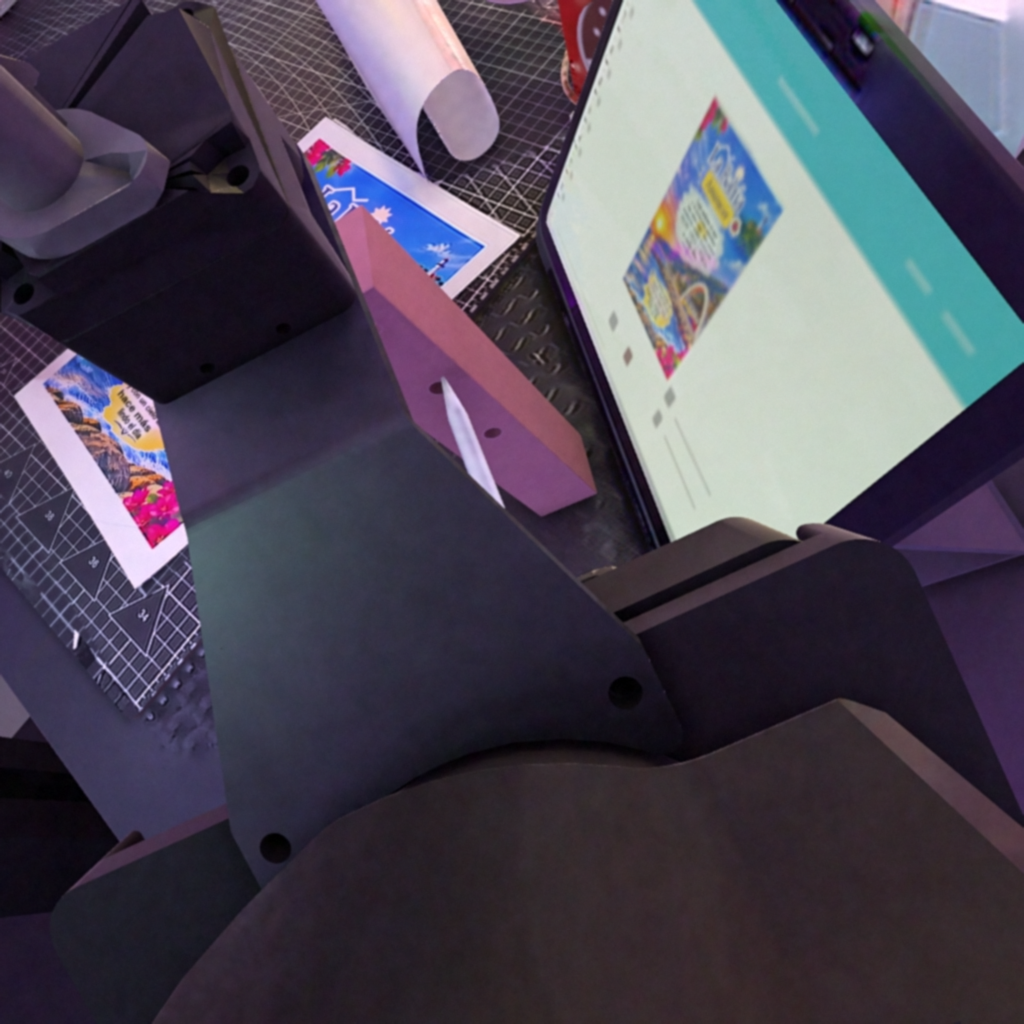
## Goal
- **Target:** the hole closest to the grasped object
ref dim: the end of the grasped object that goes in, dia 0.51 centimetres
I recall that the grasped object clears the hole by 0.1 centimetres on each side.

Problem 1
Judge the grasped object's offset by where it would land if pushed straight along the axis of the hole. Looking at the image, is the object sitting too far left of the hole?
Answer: No
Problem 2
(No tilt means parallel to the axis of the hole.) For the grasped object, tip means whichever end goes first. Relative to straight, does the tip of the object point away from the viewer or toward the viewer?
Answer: away
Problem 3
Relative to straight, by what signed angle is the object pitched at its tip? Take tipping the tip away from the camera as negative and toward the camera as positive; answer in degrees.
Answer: -8°
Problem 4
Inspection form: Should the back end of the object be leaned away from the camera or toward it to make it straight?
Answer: The back end should be leaned 8° away from the camera.
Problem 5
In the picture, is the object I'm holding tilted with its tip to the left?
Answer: Yes
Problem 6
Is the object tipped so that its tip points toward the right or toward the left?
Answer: Its tip points toward the left.
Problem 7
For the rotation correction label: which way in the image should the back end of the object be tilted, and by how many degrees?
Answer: Left, 8°
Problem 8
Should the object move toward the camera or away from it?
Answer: away
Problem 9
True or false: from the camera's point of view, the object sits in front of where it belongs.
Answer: True
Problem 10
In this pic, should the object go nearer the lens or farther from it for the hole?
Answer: Farther
